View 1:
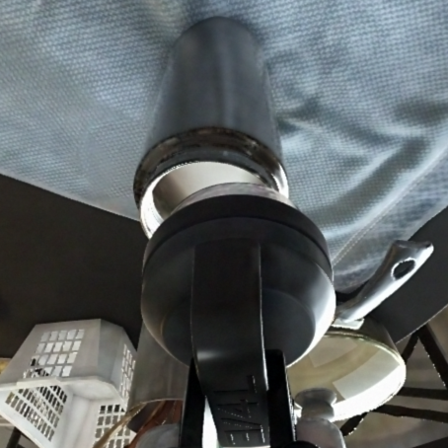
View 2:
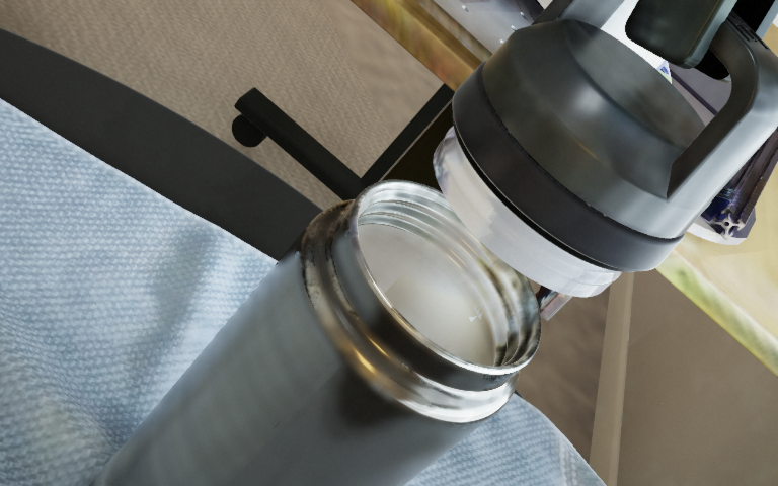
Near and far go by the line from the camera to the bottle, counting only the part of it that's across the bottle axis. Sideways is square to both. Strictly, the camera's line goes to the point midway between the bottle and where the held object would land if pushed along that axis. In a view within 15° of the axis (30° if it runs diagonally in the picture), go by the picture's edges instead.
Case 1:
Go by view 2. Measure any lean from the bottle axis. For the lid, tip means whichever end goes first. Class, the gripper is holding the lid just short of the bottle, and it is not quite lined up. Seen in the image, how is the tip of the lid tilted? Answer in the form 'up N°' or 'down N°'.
down 4°
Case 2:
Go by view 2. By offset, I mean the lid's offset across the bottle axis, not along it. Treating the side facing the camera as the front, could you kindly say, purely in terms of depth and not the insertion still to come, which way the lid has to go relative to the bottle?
Toward the front
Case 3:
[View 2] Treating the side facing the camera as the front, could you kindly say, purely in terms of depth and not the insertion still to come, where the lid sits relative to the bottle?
Behind it
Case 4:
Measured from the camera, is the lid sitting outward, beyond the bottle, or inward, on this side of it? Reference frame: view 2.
Outward
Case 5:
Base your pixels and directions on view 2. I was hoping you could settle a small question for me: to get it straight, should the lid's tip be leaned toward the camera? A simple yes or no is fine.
No
